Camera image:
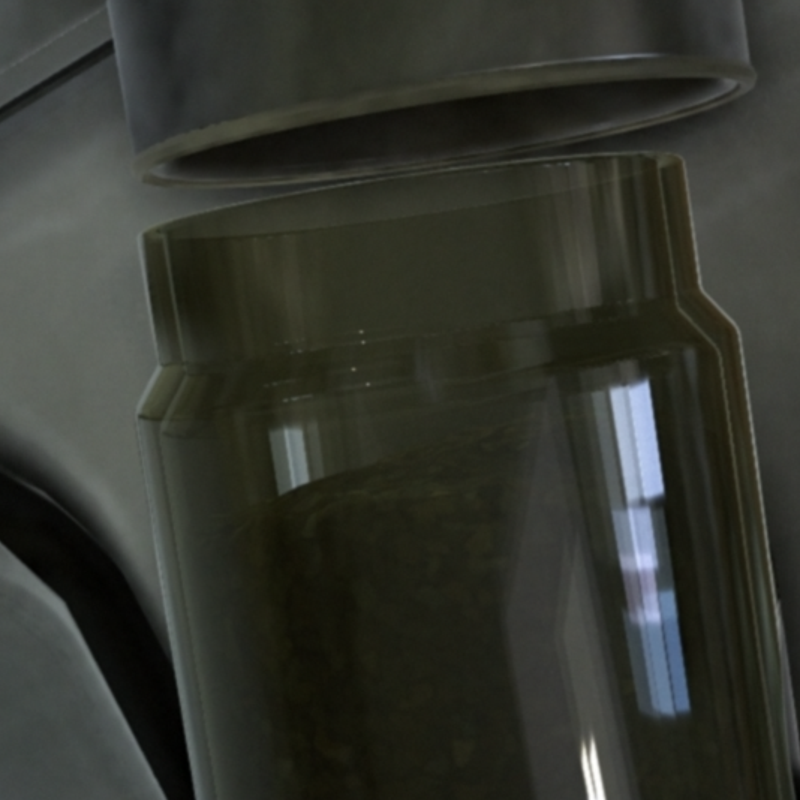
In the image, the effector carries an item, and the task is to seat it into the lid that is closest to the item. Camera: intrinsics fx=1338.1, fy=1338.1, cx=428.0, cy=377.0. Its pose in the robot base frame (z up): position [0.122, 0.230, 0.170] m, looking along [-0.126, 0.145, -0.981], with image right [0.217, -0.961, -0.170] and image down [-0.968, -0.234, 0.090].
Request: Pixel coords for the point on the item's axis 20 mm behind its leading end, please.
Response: x=448, y=461
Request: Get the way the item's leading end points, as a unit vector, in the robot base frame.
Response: [0.93, 0.36, -0.01]
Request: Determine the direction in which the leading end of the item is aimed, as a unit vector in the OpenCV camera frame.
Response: [-0.15, -0.99, -0.06]
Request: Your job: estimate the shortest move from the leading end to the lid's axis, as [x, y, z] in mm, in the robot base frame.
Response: [1.1, -2.7, -0.4]
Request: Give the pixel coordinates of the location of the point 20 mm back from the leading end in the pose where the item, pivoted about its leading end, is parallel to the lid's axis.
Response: x=450, y=460
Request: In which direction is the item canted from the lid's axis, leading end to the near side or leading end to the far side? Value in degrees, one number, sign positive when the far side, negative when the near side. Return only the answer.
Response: 1
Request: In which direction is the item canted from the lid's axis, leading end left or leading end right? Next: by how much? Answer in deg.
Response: 0 degrees
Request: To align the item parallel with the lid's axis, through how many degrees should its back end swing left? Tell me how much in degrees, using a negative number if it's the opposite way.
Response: 0
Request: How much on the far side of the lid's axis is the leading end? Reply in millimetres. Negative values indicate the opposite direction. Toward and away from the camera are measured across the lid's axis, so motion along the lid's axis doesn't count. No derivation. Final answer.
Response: 0
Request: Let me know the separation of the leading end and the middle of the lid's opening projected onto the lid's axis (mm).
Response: 4 mm
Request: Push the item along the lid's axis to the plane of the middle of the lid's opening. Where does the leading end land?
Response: x=401, y=142
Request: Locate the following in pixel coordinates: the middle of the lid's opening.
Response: x=440, y=136
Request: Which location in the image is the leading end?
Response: x=409, y=197
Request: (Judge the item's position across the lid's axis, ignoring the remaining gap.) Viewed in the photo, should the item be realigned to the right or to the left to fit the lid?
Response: Right
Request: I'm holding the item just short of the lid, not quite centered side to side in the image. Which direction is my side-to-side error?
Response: Leftward.
